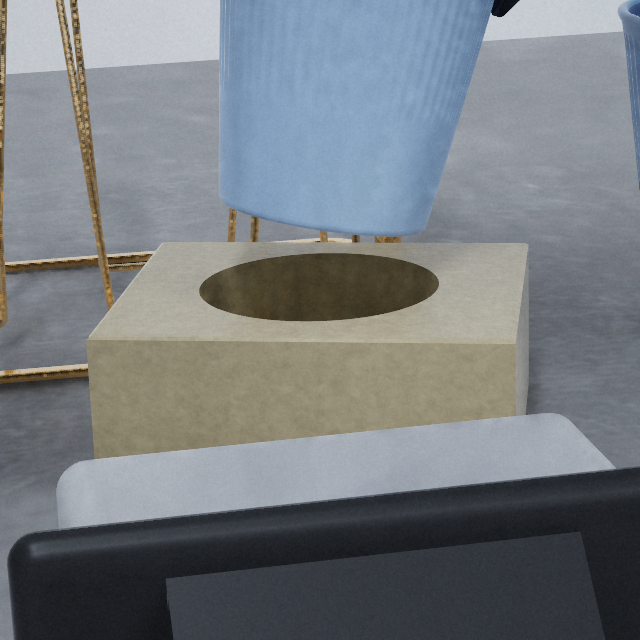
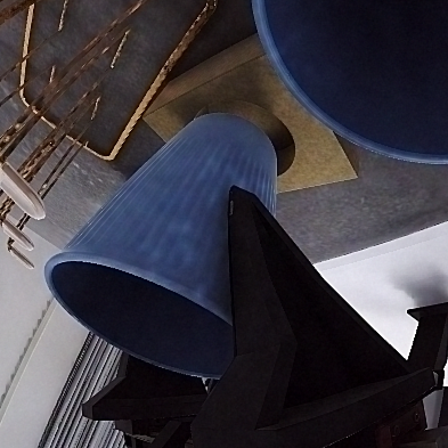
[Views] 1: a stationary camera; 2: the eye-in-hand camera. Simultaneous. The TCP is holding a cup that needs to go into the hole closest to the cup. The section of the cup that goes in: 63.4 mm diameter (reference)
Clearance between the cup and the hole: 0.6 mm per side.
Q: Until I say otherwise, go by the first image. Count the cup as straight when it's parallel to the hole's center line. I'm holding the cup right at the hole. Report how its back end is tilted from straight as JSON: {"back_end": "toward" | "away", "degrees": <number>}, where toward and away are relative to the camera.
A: {"back_end": "away", "degrees": 6}

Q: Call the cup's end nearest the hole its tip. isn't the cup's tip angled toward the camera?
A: yes

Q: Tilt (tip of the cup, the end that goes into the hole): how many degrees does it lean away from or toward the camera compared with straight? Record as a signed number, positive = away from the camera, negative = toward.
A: -6°

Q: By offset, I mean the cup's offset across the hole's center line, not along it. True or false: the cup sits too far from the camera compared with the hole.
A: True

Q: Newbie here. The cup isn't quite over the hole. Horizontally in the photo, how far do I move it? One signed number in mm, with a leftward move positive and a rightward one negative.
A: +1.4 mm

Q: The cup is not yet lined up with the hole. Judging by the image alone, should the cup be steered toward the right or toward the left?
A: Toward the left

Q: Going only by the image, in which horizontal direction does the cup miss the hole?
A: Rightward

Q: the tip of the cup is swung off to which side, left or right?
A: left
